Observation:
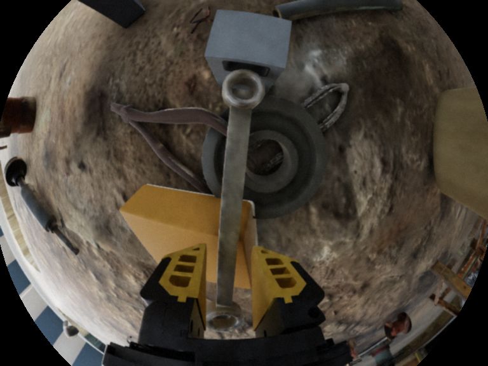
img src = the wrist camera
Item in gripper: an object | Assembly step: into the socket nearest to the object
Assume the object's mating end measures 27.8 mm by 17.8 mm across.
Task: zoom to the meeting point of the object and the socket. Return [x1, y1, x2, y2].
[170, 20, 380, 230]
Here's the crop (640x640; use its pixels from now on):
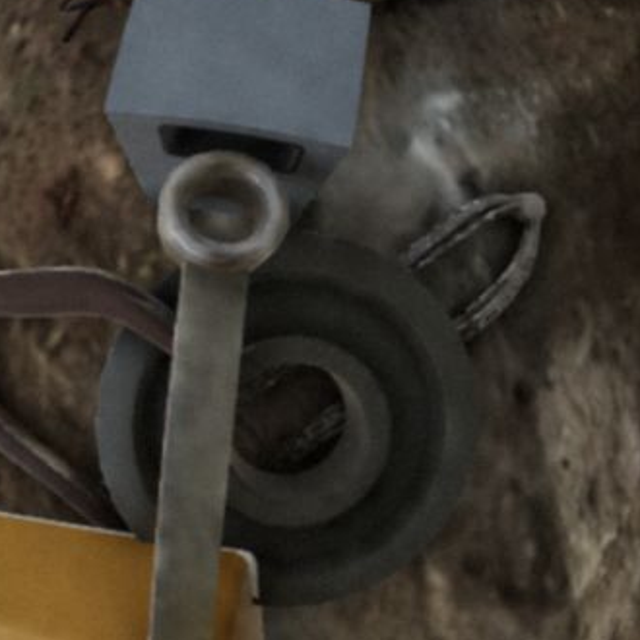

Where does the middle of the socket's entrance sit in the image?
(230, 149)

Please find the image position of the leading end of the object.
(226, 162)

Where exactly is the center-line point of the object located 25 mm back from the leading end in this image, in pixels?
(216, 261)

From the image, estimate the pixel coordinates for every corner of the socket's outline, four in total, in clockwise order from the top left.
(163, 125), (301, 146), (288, 173), (170, 154)

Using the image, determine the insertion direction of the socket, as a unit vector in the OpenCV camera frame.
[0.16, -0.94, -0.29]

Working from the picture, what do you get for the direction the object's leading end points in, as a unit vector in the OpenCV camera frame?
[0.08, -0.99, -0.15]

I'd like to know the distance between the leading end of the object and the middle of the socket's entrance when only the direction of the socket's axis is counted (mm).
4.6

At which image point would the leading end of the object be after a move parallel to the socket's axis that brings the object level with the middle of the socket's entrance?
(229, 145)

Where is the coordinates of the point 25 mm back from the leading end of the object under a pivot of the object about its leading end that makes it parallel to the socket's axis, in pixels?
(207, 264)

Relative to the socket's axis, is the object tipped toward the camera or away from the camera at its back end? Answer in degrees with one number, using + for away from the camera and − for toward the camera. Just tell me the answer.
-8.5

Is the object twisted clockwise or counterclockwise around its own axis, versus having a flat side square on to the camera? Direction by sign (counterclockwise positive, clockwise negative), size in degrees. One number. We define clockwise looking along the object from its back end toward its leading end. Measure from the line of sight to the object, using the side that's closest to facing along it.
-7.8

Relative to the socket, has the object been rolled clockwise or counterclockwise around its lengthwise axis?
Clockwise

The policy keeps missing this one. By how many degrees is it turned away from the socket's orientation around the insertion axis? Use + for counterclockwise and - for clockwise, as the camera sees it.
-7.7°

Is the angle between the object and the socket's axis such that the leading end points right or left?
Left
